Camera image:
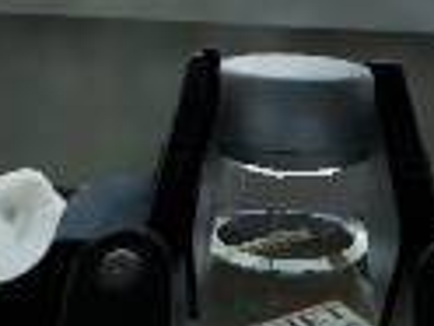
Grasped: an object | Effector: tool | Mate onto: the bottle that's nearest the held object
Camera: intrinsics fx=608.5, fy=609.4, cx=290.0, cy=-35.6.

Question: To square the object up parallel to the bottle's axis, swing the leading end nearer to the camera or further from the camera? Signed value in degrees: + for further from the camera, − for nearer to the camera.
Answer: -0.8
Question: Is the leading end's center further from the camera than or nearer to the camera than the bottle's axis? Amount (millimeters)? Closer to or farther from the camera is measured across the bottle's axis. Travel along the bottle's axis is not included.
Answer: 0.2 mm nearer
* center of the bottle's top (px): (288, 155)
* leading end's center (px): (292, 144)
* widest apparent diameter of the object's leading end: 163 px
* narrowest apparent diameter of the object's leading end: 47 px
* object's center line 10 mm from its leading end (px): (295, 88)
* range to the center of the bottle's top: 11.3 cm
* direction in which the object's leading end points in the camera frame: [-0.05, 1.00, -0.01]
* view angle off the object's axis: 74.0°
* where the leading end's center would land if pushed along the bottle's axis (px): (291, 155)
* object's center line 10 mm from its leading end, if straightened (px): (294, 88)
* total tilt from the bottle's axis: 0.9°
